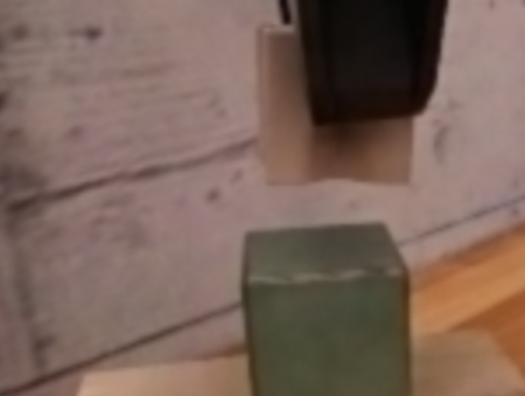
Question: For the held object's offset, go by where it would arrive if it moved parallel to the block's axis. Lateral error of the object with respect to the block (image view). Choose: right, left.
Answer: Right
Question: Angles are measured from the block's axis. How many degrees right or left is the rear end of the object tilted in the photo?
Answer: 4° right.
